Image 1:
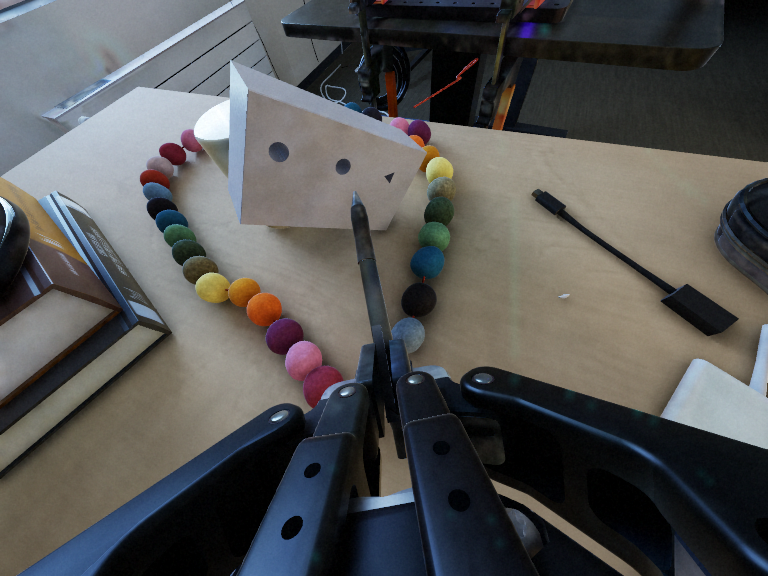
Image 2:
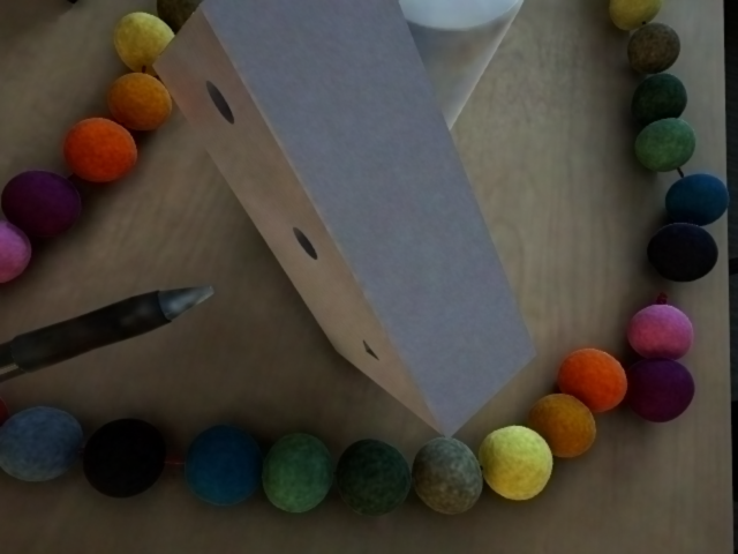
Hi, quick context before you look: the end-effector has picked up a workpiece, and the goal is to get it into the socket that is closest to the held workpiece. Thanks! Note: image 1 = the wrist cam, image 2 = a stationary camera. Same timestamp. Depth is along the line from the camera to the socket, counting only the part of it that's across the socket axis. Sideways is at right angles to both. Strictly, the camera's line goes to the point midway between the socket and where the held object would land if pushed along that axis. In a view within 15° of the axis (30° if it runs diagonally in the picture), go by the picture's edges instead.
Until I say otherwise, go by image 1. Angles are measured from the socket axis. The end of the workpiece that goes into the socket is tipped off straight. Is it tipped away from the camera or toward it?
toward
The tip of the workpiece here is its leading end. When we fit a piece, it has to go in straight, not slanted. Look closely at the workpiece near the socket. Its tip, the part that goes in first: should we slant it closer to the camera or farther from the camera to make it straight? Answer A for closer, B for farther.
B
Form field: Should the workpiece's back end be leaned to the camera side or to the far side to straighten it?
The back end should be leaned 2° to the camera side.
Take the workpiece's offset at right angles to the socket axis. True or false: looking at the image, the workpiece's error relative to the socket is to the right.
False
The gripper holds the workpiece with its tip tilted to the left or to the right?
The tip is tilted to the right.
